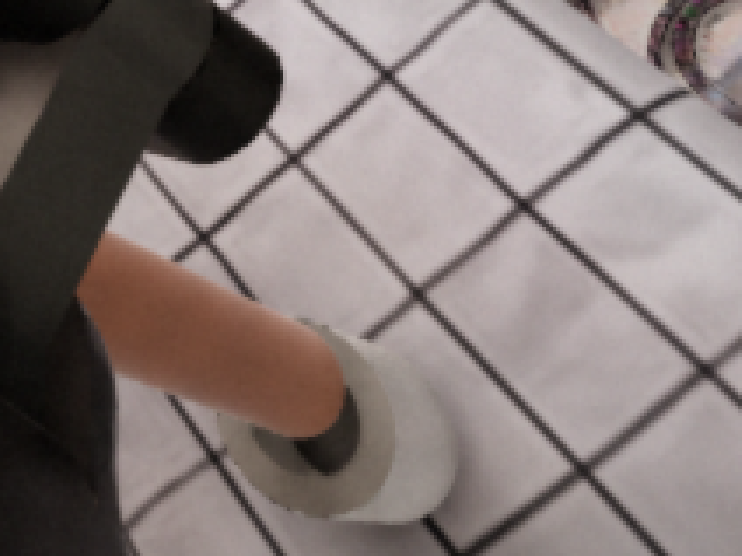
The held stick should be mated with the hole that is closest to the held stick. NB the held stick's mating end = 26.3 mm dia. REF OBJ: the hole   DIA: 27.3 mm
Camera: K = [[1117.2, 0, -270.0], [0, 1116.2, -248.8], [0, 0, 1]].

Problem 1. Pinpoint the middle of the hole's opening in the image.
[300, 412]
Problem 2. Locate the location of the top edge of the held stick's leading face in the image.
[296, 323]
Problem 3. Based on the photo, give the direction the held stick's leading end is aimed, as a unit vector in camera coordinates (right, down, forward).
[0.70, 0.49, 0.52]
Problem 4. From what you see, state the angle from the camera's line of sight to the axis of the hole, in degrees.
18°
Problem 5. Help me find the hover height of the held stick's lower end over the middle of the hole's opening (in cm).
0.28 cm
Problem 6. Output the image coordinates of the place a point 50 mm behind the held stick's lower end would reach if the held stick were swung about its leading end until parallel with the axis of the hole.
[213, 356]
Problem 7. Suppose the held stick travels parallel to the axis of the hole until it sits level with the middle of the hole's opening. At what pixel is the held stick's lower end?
[297, 380]
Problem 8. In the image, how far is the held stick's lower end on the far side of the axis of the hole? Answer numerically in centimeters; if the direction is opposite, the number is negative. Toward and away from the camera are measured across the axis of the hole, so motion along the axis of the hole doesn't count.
0.08
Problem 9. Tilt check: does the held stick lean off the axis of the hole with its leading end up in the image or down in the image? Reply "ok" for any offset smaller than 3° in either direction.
Down
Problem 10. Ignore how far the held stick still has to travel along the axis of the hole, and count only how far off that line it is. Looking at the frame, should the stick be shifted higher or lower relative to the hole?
Lower
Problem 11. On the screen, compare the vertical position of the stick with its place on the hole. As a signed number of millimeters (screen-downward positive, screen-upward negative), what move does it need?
+7.0 mm
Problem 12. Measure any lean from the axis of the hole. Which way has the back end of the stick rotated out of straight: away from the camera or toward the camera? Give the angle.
Away from the camera, 5°
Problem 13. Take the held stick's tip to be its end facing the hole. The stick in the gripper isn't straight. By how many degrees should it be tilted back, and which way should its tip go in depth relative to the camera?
5°, tip away from the camera
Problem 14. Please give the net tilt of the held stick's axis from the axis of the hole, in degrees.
6°
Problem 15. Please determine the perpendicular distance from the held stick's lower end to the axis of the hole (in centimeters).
0.71 cm
